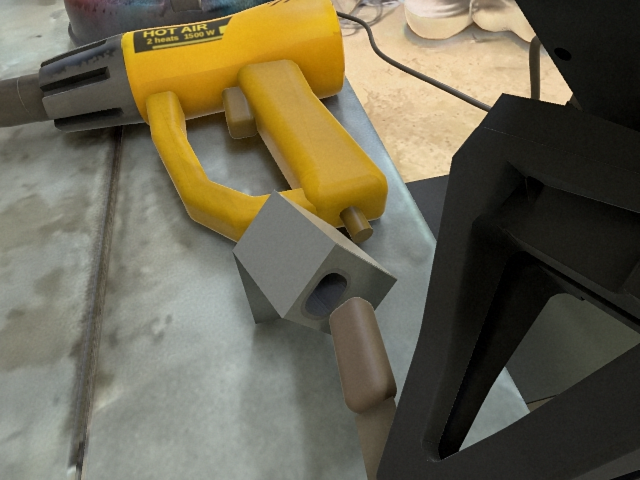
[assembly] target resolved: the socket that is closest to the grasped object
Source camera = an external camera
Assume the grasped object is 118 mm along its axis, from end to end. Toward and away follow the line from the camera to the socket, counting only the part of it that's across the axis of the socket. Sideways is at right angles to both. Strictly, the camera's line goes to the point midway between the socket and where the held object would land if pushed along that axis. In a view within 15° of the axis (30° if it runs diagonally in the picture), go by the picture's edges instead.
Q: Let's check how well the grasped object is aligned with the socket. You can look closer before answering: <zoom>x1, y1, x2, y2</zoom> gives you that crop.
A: <zoom>240, 200, 520, 480</zoom>
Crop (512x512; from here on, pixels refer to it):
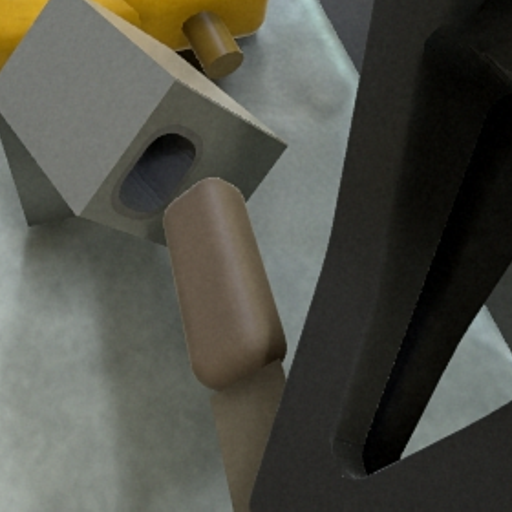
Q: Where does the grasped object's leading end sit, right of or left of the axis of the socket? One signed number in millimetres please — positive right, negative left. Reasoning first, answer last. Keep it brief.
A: Leading end at (199, 195), socket at (158, 173)
Gap along the axis ≈ 8.4 mm
Pushed straight in, it lands at (173, 168)
Its miss has a component of 14.6 px right
Scale that way ≈ 5.66 px/mm
Offset = 14.6 / 5.66 = 2.6 mm
Final answer: 2.6
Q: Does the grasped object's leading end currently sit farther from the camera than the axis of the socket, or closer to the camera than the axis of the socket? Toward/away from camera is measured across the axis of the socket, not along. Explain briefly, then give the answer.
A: Leading end at (199, 195), socket at (158, 173)
Gap along the axis ≈ 8.4 mm
Pushed straight in, it lands at (173, 168)
Its miss has a component of 7.1 px farther from the camera
Scale that way ≈ 3.77 px/mm
Offset = 7.1 / 3.77 = 1.9 mm
Final answer: farther
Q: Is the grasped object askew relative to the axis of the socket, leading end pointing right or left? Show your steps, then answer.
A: Leading end at (199, 195)
30 mm back along its center line: (239, 359)
If it were straight, that would be at (316, 315)
The difference has a component of 86.6 px left
At about 7.14 px/mm, that's 86.6 / 7.14 = 12.1 mm
Its tail end leans asin(12.1 / 30) = 24° that way, so its leading end points right
Final answer: right
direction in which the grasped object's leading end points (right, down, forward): [-0.14, -0.65, 0.75]
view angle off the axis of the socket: 48°
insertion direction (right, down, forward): [-0.50, -0.45, 0.74]
